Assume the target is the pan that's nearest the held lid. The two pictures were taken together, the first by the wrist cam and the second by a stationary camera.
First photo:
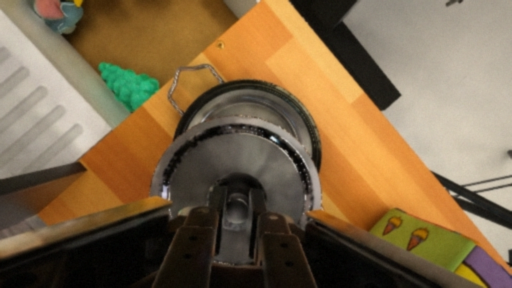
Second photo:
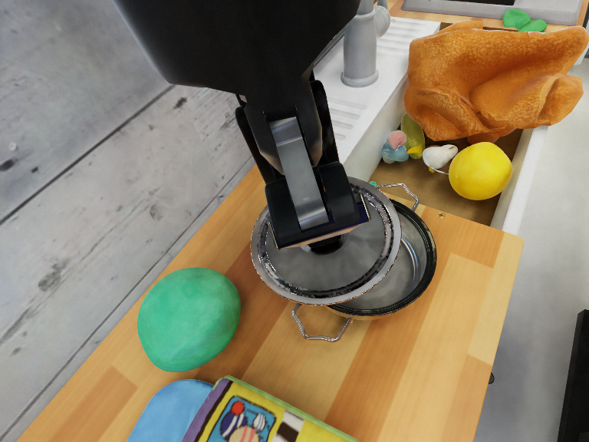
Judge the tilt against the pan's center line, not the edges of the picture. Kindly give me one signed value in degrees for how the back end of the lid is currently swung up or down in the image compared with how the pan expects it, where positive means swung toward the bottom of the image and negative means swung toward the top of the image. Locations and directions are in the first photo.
+5°
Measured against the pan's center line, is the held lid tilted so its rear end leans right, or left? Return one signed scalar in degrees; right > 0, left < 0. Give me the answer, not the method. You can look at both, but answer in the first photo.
-1
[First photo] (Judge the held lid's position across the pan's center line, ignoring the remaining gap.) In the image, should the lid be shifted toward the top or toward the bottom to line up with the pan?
Toward the top
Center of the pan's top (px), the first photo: [248, 154]
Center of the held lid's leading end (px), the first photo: [237, 199]
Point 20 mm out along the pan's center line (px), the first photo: [249, 157]
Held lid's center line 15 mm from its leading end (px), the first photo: [237, 208]
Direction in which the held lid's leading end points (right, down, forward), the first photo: [-0.06, -0.14, 0.99]
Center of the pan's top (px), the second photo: [361, 247]
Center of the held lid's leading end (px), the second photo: [323, 235]
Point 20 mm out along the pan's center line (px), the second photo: [362, 231]
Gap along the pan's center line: 20 mm
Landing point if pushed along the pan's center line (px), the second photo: [325, 249]
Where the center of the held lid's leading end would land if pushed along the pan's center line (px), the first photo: [237, 192]
